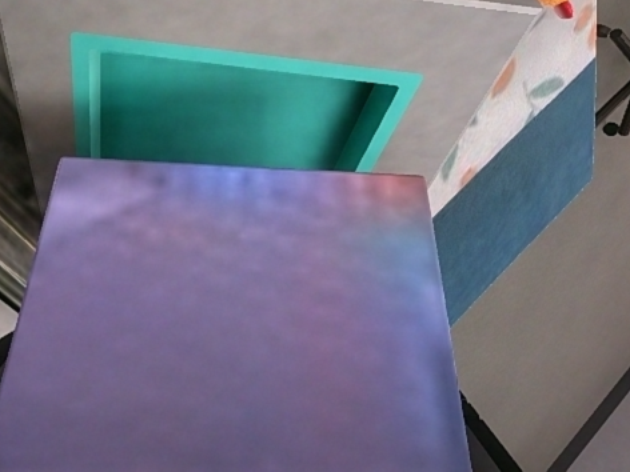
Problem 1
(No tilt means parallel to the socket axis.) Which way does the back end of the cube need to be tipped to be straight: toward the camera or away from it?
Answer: The back end needs to be tipped toward the camera.

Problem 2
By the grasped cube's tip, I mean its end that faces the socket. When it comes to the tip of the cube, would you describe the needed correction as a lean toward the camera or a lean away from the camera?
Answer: Away

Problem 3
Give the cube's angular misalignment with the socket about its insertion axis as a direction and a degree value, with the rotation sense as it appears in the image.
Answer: anticlockwise 5 deg

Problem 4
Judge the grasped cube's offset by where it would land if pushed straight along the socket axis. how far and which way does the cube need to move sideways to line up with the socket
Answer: 2.8 mm left

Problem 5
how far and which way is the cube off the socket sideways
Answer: 2.8 mm right
